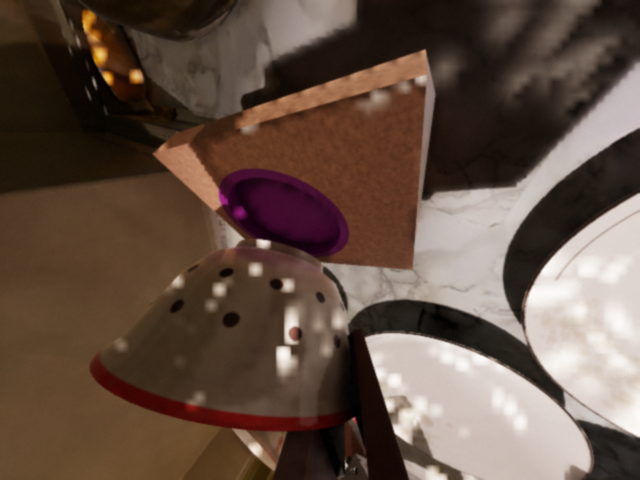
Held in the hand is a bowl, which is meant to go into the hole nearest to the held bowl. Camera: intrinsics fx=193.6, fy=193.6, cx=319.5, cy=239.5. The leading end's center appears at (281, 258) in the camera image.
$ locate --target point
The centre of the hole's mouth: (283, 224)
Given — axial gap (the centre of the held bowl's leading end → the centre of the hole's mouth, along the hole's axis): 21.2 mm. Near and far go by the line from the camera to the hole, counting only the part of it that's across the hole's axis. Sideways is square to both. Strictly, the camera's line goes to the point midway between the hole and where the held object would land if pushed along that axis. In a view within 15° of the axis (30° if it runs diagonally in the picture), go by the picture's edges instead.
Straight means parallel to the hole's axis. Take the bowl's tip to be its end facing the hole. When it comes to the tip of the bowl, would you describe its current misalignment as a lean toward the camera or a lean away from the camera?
Toward

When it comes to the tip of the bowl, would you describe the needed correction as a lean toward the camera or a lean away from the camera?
Away

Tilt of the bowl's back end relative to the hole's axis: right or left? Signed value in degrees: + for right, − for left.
5

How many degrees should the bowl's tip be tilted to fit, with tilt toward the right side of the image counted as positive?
5°

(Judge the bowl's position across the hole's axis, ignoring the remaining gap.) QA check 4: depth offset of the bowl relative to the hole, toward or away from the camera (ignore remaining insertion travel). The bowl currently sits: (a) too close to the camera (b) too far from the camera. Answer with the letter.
b

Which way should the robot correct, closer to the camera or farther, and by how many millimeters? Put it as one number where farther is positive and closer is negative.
-4 mm

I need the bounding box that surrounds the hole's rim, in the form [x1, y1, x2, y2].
[227, 177, 340, 253]

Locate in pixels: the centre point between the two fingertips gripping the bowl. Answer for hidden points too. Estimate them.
(345, 358)

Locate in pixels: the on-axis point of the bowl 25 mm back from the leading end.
(268, 298)

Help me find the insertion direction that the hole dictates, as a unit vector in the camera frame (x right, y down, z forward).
[0.26, -0.82, 0.51]

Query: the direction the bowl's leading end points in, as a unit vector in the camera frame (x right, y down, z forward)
[0.21, -0.89, 0.40]

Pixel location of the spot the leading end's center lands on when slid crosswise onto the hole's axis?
(271, 251)

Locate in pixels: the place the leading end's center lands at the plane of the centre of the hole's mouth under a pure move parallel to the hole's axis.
(292, 231)

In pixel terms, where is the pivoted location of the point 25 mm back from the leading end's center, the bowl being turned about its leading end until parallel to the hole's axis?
(265, 296)
